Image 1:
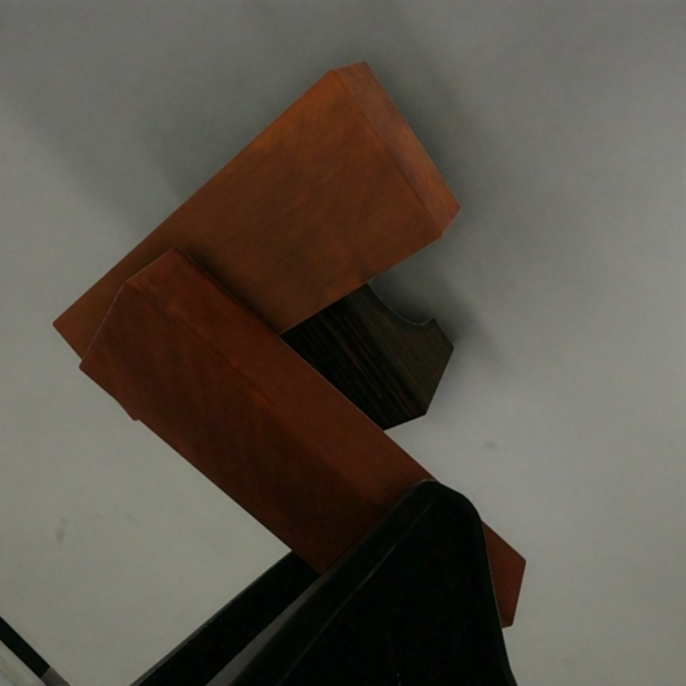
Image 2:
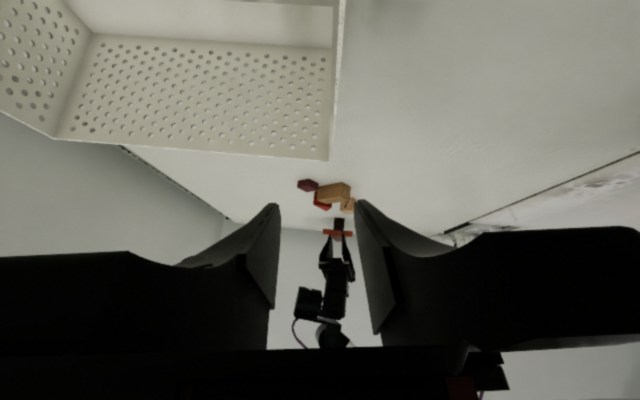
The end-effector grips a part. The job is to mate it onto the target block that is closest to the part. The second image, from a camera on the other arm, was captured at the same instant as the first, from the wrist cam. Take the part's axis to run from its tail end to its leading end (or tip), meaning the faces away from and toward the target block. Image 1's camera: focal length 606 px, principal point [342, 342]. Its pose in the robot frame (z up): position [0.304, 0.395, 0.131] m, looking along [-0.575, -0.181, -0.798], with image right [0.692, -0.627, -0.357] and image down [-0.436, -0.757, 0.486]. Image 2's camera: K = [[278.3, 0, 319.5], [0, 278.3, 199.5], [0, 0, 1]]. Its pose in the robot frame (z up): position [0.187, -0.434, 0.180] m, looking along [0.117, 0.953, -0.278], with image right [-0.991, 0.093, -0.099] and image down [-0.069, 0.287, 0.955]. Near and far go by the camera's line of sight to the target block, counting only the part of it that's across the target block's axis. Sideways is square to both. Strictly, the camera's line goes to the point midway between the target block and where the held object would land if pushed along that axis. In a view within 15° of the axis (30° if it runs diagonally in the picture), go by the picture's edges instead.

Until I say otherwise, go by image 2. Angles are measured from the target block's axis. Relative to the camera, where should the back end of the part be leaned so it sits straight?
Away from the camera
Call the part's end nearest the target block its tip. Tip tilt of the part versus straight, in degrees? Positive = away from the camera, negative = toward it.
+2.3°
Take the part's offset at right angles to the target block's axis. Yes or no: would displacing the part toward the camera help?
No
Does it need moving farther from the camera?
Yes.
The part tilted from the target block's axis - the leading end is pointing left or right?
Left
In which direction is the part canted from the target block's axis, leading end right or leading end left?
Left
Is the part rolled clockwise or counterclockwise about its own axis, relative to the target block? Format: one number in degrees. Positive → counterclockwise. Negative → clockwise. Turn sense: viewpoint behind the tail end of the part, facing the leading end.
13.1
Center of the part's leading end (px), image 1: [319, 438]
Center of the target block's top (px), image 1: [330, 379]
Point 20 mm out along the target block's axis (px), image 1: [291, 434]
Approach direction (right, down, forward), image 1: [0.36, -0.49, 0.80]
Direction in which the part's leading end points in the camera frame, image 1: [0.40, -0.55, 0.73]
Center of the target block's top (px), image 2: [338, 228]
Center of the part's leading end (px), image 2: [338, 233]
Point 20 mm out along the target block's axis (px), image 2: [338, 235]
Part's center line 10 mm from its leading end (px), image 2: [338, 237]
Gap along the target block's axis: 15 mm
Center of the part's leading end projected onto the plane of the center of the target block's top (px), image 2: [338, 228]
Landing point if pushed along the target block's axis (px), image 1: [346, 396]
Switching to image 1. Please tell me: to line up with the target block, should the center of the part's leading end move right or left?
Left
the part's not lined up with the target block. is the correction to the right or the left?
to the left
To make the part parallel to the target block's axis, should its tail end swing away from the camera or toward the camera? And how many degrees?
5.7 degrees toward
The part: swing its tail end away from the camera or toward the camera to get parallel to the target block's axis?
Toward
